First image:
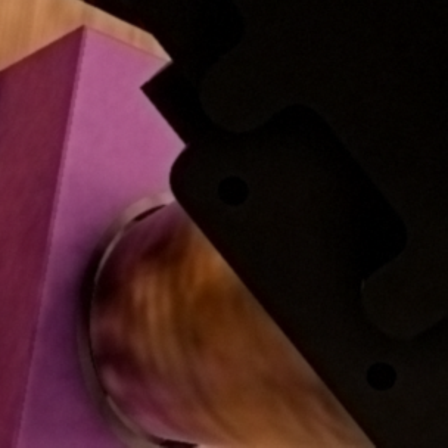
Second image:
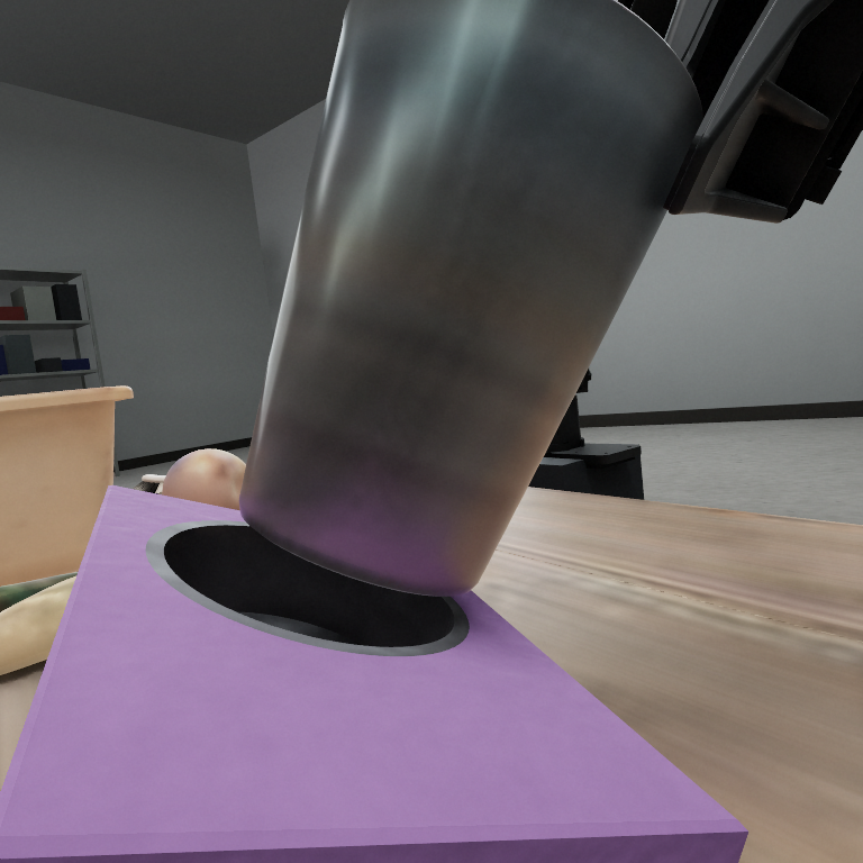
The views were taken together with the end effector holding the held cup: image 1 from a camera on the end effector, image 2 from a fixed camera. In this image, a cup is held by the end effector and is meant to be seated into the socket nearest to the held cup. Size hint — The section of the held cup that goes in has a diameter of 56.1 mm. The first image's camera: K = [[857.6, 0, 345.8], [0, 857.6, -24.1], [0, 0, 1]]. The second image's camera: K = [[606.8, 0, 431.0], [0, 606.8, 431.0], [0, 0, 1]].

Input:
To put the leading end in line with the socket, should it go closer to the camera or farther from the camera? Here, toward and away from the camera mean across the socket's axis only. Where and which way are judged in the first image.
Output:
farther

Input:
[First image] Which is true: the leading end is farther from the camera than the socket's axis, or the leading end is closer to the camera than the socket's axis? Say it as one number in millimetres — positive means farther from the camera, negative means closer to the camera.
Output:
-7.7

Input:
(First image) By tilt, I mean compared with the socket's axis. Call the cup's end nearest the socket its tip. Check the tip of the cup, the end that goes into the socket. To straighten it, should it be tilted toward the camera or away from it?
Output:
Toward the camera

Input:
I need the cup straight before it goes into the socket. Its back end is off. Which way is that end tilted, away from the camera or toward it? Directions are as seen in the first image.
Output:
Toward the camera.
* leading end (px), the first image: (178, 320)
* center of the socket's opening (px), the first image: (185, 318)
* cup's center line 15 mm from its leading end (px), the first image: (218, 311)
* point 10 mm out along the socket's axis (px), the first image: (212, 313)
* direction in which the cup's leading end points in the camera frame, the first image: [-0.72, 0.37, 0.58]
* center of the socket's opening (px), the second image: (316, 576)
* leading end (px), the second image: (357, 549)
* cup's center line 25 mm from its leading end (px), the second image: (397, 435)
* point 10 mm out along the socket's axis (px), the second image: (331, 528)
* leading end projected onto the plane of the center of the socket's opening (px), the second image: (348, 577)
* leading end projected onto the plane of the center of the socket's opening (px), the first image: (161, 323)

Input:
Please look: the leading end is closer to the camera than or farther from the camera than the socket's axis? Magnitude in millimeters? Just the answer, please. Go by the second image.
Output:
4.6 mm farther
